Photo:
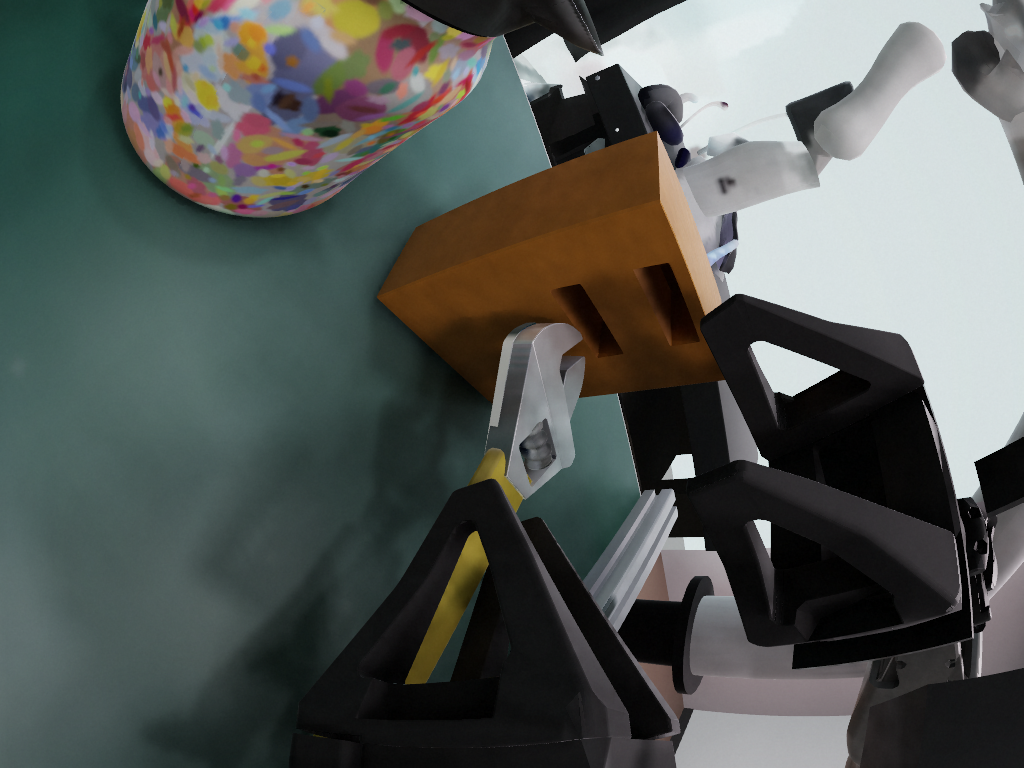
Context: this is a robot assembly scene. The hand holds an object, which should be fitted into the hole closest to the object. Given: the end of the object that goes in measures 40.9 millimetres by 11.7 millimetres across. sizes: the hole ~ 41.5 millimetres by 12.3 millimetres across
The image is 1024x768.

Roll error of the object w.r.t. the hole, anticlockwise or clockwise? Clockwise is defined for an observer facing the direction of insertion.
Clockwise
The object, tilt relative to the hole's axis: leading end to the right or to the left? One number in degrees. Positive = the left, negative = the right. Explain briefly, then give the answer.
Leading end at x=570, y=332
50 mm back along its center line: x=512, y=438
If it were straight, that would be at x=545, y=452
The difference has a component of 34.3 px to the left
At about 3.09 px/mm, that's 34.3 / 3.09 = 11.1 mm
Its tail end leans asin(11.1 / 50) = 13° that way, so its leading end points to the right
Final answer: -13
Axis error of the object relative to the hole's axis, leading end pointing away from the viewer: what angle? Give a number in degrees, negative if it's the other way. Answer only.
3
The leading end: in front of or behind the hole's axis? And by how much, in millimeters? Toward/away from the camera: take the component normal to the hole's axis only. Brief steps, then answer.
Leading end at x=570, y=332, hole at x=589, y=324
Gap along the axis ≈ 2.3 mm
Pushed straight in, it lands at x=570, y=328
Its miss has a component of 7.3 px away from the viewer
Scale that way ≈ 1.66 px/mm
Offset = 7.3 / 1.66 = 4.4 mm
Final answer: 4.4 mm behind
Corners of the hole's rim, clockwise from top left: x=548, y=290, x=579, y=282, x=624, y=353, x=596, y=358
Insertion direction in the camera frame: [0.23, -0.83, 0.50]
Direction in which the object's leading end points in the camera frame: [0.44, -0.74, 0.51]
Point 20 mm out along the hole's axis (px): x=581, y=367
